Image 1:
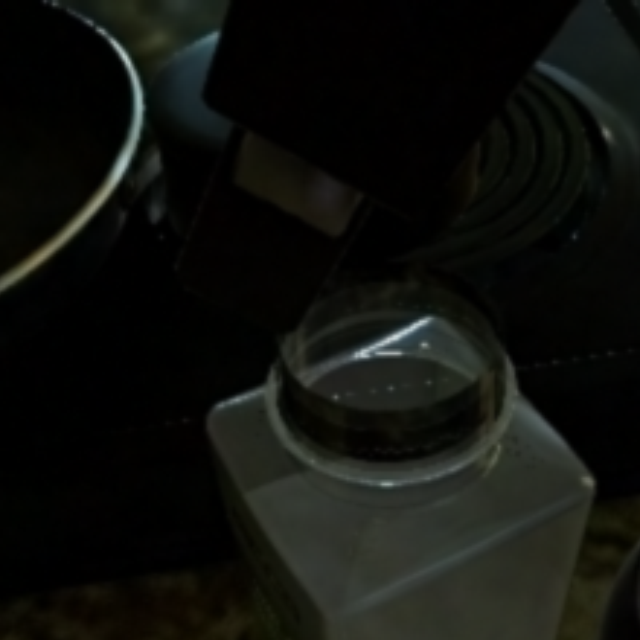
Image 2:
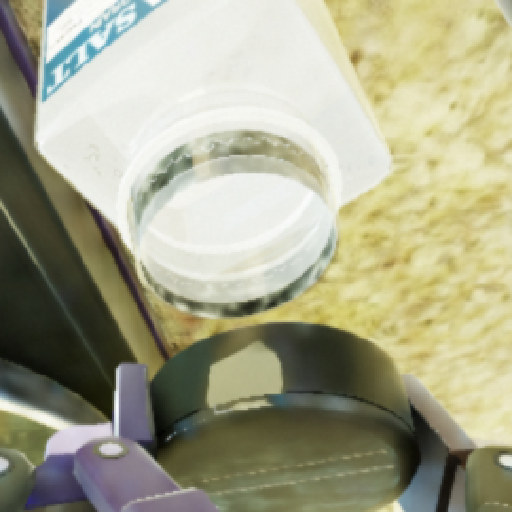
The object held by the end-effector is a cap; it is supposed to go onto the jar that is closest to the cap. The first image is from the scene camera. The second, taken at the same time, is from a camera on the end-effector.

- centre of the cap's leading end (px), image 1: (321, 187)
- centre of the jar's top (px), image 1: (388, 331)
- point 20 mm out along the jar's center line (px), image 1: (386, 250)
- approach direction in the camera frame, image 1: [0.07, 0.57, 0.82]
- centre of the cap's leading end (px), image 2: (271, 401)
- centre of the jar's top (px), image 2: (237, 252)
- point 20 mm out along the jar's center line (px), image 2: (249, 315)
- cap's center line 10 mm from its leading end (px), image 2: (275, 441)
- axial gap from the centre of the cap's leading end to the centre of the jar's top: 35.5 mm
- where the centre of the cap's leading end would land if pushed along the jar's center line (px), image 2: (248, 284)
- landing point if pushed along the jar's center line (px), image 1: (334, 340)
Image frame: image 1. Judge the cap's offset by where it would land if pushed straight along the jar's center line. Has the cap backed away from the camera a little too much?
No
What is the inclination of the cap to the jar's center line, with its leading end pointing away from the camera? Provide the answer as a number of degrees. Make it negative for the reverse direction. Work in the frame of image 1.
-4
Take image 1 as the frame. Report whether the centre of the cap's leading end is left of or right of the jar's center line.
left
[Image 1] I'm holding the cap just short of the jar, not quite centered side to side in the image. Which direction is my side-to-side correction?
Rightward.
